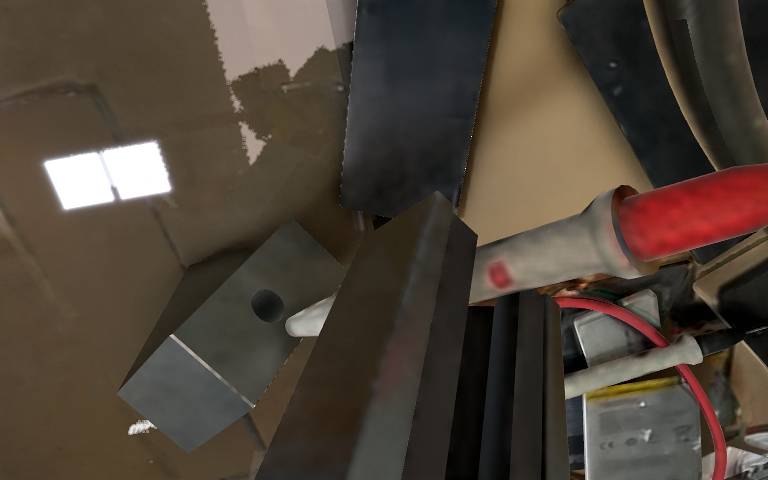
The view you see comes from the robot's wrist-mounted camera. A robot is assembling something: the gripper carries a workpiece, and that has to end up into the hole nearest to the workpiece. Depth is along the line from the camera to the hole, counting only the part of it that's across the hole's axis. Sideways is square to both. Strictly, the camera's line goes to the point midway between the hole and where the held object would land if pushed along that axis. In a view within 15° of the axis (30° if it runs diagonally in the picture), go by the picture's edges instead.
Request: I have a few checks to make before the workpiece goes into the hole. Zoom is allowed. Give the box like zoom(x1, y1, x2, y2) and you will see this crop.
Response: zoom(210, 260, 350, 400)
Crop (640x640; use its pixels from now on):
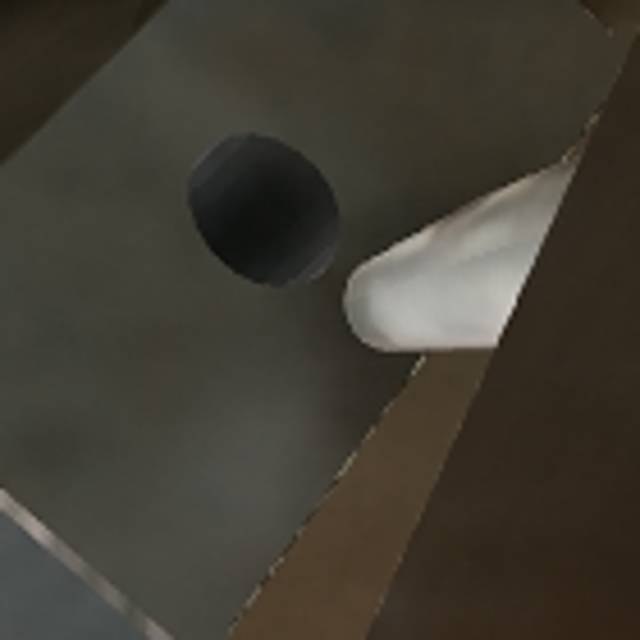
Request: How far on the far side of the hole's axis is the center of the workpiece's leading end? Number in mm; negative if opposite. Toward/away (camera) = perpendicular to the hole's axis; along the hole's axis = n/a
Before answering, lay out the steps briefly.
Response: Leading end at (386, 303), hole at (266, 209)
Gap along the axis ≈ 2.2 mm
Pushed straight in, it lands at (368, 318)
Its miss has a component of 5.8 px away from the camera
Scale that way ≈ 12.14 px/mm
Offset = 5.8 / 12.14 = 0.5 mm
=> 0.5
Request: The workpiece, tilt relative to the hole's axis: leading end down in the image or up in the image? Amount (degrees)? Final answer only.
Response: up, 11 degrees
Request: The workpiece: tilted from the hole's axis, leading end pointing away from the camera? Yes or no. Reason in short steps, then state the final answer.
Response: Leading end at (386, 303)
10 mm back along its center line: (464, 281)
If it were straight, that would be at (468, 236)
The difference has a component of 28.1 px toward the camera
At about 12.16 px/mm, that's 28.1 / 12.16 = 2.3 mm
Its tail end leans asin(2.3 / 10) = 13° that way, so its leading end points away from the camera
=> yes
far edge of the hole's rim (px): (317, 167)
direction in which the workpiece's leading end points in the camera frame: [-0.61, 0.26, 0.75]
